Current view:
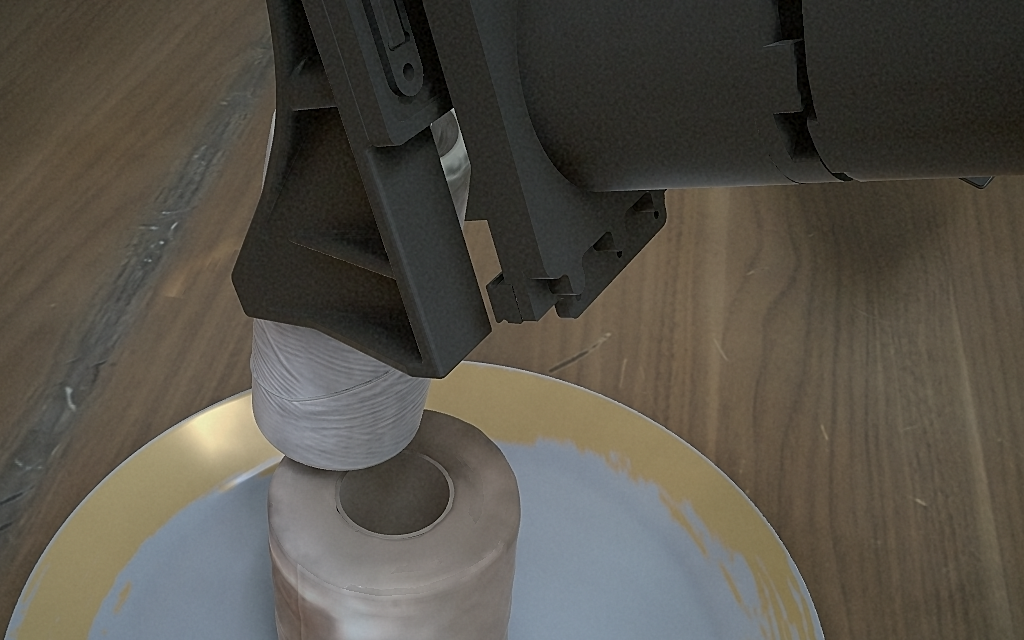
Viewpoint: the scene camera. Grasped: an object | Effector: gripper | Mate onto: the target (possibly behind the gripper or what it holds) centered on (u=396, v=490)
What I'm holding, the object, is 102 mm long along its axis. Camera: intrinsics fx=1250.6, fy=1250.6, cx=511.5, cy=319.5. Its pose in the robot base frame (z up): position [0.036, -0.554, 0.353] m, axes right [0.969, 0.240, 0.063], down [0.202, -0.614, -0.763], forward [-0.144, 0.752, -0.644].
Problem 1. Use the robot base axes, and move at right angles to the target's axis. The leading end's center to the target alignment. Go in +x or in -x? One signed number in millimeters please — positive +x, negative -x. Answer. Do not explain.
24
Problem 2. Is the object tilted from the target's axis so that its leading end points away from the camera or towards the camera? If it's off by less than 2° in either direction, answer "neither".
neither
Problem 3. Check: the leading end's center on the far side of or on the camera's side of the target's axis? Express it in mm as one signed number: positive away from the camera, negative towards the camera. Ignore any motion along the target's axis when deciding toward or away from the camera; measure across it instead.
25
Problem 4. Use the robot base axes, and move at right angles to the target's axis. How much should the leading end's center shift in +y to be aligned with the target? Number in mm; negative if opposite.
-18
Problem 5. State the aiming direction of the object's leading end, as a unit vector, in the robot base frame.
[-0.12, -0.02, -0.99]
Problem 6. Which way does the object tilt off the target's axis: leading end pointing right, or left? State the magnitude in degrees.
Left, 7°
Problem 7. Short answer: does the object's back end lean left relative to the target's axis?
No
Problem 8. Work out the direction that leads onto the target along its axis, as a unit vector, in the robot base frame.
[0.00, 0.00, -1.00]
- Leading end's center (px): (336, 413)
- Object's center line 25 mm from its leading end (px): (344, 351)
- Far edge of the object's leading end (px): (337, 358)
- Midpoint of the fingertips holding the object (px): (302, 246)
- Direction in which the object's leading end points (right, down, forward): [-0.18, 0.74, 0.64]
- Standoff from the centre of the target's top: 6 mm
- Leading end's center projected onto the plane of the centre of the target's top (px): (337, 429)
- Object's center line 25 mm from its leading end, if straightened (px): (334, 349)
